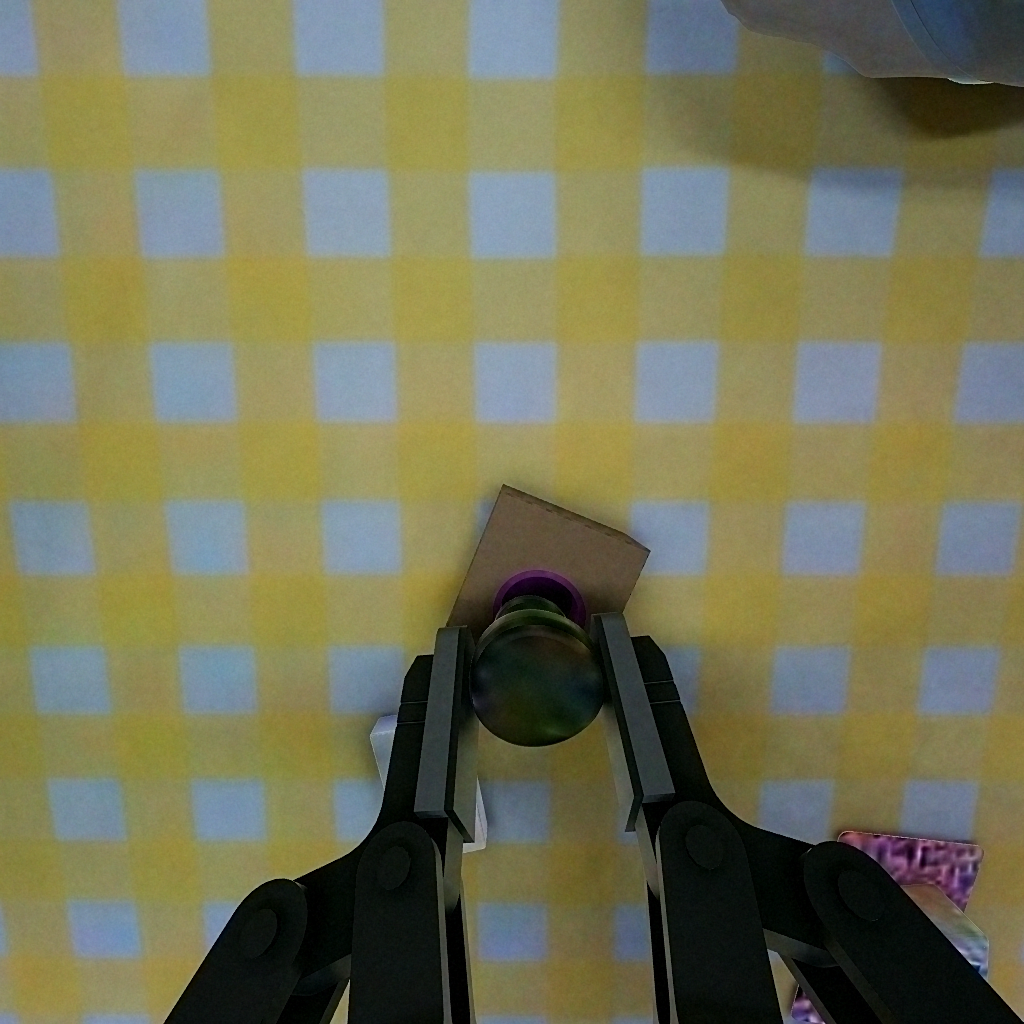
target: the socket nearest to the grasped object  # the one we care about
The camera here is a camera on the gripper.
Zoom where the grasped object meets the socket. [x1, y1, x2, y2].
[410, 540, 600, 730]
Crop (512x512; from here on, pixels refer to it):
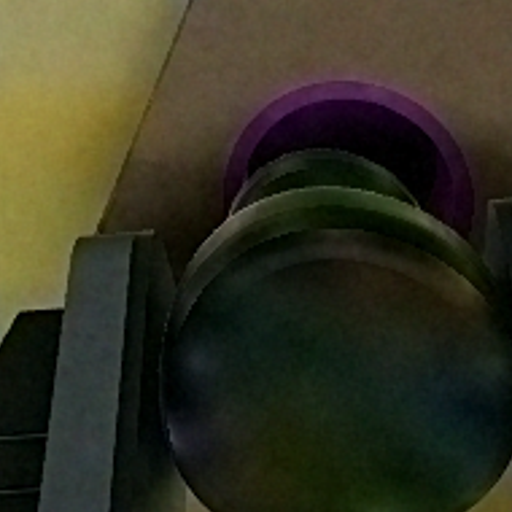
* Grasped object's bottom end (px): [326, 241]
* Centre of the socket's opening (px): [348, 200]
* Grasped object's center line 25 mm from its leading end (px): [333, 374]
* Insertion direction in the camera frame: [0.00, -0.12, 0.99]
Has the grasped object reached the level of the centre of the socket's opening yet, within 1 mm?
No
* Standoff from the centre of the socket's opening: 0.8 cm
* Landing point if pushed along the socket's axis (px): [323, 213]
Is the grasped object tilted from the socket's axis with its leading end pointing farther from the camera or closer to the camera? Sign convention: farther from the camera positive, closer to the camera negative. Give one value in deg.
-2
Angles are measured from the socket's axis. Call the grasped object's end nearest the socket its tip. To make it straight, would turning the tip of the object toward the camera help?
No
